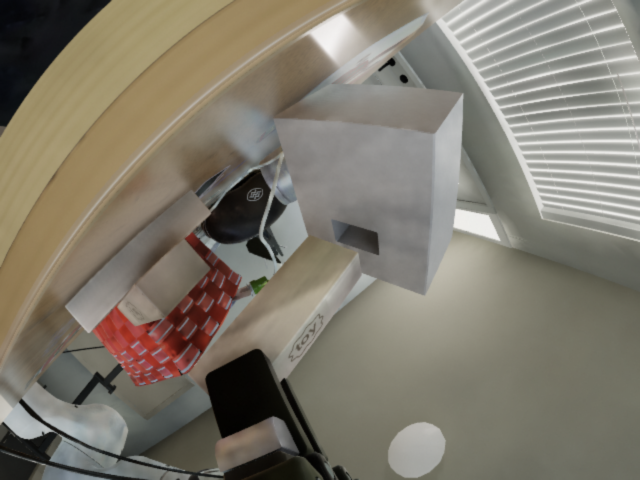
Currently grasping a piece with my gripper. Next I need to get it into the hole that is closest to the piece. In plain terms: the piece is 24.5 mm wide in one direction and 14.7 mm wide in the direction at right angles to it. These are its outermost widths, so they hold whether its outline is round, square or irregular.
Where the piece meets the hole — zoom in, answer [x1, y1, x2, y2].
[240, 180, 460, 400]
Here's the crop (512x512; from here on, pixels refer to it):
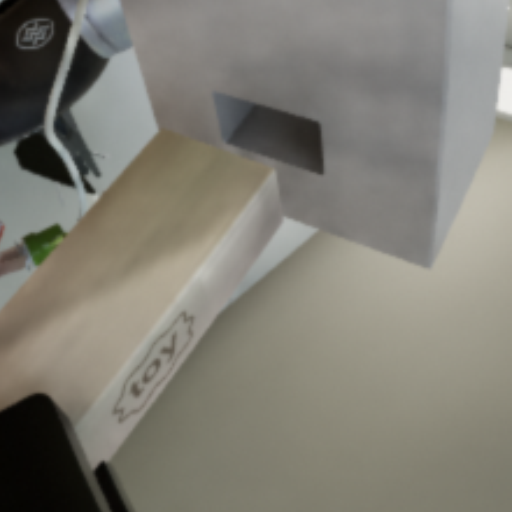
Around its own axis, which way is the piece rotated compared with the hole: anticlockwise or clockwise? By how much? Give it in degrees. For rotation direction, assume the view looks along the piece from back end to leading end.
0°
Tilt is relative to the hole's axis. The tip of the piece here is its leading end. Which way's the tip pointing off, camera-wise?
Toward the camera.
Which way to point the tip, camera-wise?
Away from the camera.
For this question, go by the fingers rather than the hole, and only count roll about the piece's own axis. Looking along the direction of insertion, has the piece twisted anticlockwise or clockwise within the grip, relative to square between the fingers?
clockwise
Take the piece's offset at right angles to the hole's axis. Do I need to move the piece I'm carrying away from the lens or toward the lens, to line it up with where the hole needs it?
I need to move it away from the lens.
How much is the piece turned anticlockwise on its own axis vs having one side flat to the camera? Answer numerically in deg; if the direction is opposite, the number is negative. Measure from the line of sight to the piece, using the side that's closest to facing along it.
32
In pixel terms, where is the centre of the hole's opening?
(268, 133)
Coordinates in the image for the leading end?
(223, 173)
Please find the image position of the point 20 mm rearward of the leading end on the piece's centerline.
(159, 254)
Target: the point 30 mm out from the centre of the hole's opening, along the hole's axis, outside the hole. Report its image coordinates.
(188, 237)
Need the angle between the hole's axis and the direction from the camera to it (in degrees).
54
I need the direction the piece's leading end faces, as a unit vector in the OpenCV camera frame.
[0.56, -0.66, 0.50]
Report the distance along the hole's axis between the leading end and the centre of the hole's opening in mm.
19.9 mm
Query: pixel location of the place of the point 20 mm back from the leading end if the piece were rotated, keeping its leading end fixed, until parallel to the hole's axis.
(160, 253)
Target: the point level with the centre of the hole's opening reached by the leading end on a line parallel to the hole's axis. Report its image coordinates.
(276, 105)
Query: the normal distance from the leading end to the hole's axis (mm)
9.3
